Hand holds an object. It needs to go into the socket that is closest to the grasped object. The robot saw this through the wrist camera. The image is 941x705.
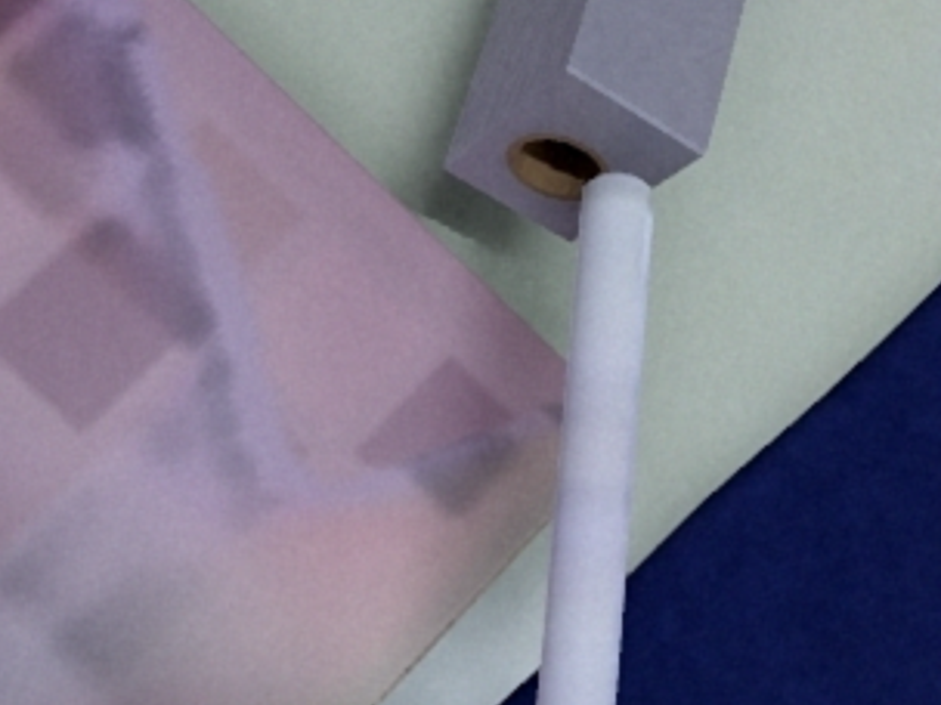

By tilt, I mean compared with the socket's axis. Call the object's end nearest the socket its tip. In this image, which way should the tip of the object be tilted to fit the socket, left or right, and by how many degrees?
Right, 10 degrees

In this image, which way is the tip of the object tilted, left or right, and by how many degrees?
Left, 10 degrees

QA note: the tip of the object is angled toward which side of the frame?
Left

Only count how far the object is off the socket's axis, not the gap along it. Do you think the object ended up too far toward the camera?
Yes

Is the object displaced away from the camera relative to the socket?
No

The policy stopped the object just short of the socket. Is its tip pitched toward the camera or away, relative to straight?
Its tip is pitched toward the camera.

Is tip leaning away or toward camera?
toward

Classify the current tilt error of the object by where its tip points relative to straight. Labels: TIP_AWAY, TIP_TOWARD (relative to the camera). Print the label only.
TIP_TOWARD

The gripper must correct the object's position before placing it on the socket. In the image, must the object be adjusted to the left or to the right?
To the left

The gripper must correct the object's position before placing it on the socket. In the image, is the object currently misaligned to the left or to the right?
To the right

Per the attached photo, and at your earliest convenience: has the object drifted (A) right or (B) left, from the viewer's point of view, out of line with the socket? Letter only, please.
A
